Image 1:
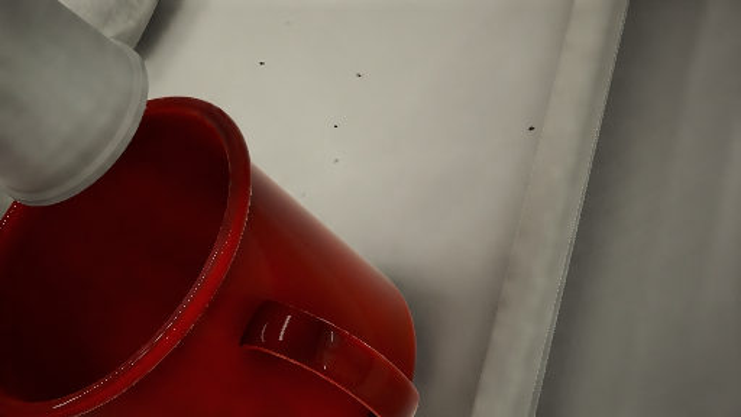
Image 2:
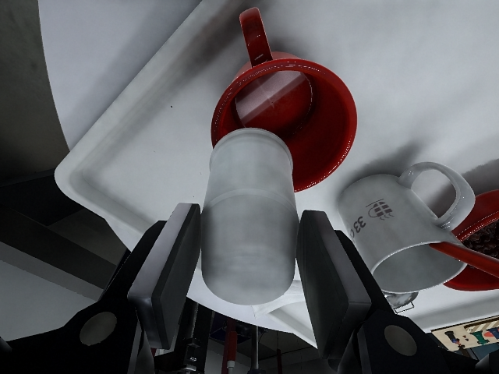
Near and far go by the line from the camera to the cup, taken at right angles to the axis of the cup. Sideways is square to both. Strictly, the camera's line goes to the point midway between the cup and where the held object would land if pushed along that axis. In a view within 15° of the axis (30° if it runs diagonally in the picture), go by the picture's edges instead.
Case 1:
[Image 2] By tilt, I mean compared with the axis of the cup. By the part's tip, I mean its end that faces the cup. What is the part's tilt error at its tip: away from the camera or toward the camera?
The tip is off by 3° away from the camera.

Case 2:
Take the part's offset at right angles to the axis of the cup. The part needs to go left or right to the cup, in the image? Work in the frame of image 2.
Right

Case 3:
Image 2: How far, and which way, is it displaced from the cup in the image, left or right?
20.5 mm left
